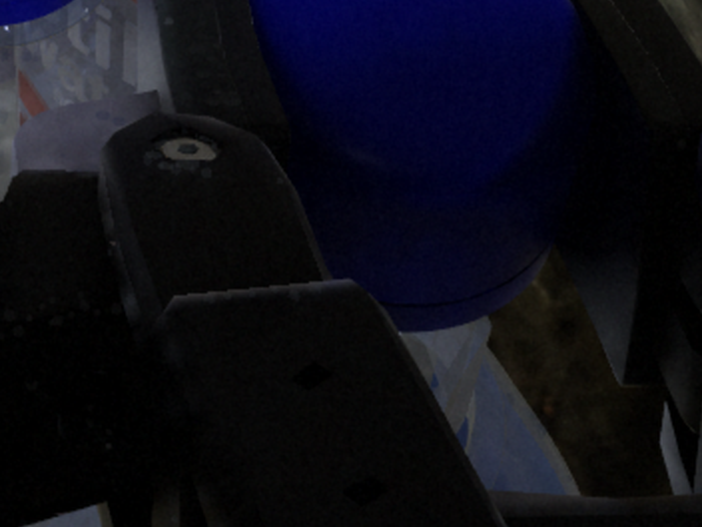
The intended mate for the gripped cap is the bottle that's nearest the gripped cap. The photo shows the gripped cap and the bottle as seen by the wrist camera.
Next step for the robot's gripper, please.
Move the gripped cap 3.3 mm away from the camera. Then guide it straight on.
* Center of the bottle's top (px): (364, 303)
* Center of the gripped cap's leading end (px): (386, 184)
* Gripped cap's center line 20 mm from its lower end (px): (417, 33)
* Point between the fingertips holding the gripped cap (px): (367, 38)
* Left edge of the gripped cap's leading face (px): (220, 147)
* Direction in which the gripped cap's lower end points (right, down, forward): [-0.03, 0.73, 0.68]
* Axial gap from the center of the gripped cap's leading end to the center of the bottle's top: 23.2 mm
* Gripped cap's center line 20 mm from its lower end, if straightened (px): (416, 32)
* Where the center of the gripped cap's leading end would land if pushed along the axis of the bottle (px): (358, 332)
